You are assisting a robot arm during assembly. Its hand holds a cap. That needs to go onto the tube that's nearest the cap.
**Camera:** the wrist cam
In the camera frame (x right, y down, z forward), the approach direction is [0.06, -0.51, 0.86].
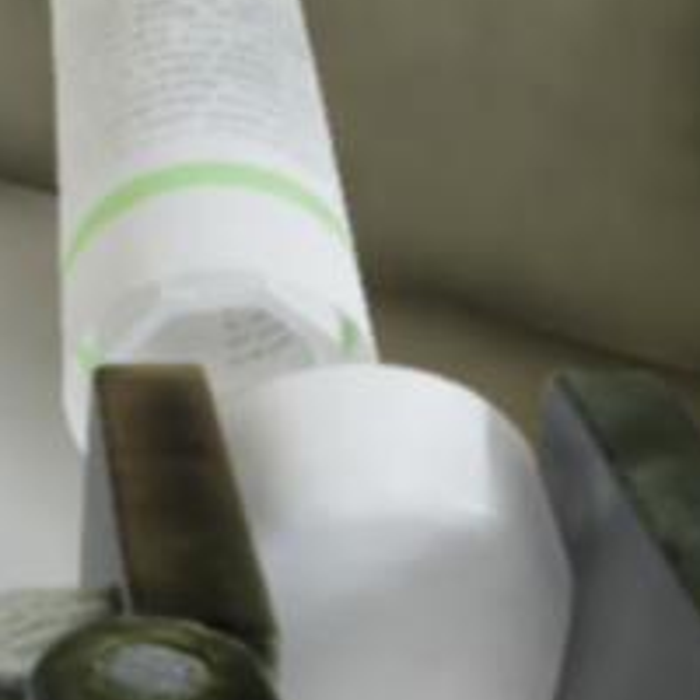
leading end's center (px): [351, 514]
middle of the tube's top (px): [221, 395]
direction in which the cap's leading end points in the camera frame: [0.05, -0.49, 0.87]
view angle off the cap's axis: 37°
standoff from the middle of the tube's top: 26.7 mm
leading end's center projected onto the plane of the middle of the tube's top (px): [306, 293]
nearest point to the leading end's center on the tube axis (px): [254, 623]

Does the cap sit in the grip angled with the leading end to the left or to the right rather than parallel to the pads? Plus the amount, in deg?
1° right

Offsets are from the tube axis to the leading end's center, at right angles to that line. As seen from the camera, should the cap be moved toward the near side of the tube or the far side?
far

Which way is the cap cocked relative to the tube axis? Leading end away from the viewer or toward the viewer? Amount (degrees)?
1° away
